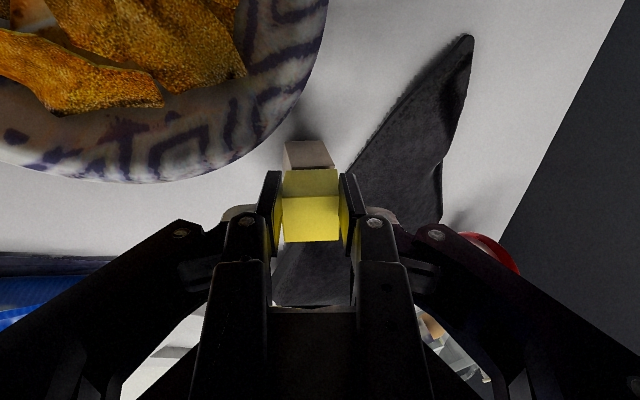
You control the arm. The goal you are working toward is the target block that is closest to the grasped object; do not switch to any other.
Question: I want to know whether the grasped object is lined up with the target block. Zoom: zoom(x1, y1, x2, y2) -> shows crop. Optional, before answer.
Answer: zoom(240, 140, 360, 260)
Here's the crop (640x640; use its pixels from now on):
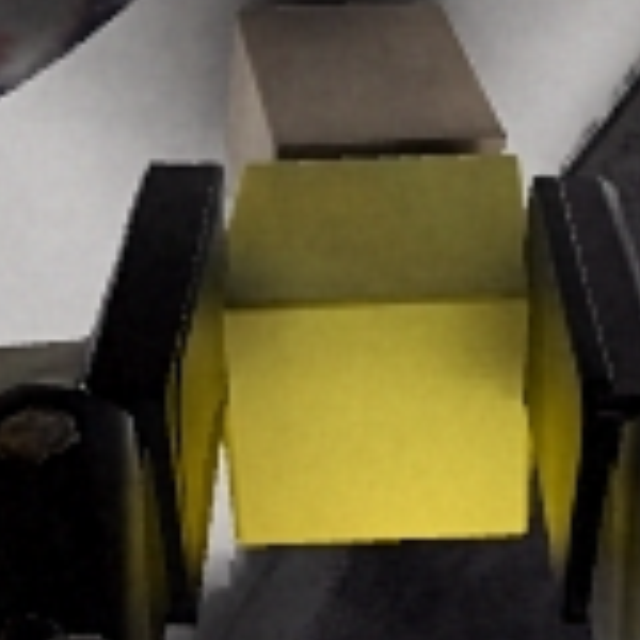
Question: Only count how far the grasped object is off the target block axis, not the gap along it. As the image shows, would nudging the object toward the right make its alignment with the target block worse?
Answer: No
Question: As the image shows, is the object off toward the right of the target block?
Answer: No
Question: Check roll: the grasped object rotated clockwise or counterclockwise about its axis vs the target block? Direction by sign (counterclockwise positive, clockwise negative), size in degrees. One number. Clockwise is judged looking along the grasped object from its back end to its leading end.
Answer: 8
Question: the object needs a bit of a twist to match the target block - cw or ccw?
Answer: cw
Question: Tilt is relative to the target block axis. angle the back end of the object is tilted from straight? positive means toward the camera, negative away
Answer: +15°
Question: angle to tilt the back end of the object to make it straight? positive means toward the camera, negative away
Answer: -15°
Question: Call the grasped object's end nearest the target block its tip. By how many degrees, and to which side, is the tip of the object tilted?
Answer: 11° to the right
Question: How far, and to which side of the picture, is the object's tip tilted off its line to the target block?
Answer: 11° to the right
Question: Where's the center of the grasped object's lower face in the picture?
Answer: (384, 271)
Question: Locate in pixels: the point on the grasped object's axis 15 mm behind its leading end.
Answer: (386, 348)
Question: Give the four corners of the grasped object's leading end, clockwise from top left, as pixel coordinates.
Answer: (238, 159), (519, 150), (514, 372), (261, 382)
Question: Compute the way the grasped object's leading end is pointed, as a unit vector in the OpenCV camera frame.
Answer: [-0.04, -0.55, 0.83]
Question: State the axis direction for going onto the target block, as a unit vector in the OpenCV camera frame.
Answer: [-0.29, -0.67, 0.68]
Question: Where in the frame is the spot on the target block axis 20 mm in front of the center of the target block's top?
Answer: (434, 337)
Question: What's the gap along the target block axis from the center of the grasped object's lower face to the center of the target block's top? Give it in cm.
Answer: 0.71 cm
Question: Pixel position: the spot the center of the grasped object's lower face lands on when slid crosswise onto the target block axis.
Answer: (400, 257)
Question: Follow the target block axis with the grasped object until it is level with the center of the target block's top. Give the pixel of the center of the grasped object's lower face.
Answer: (367, 232)
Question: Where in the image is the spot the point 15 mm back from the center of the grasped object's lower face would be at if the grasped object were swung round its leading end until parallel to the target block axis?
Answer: (422, 365)
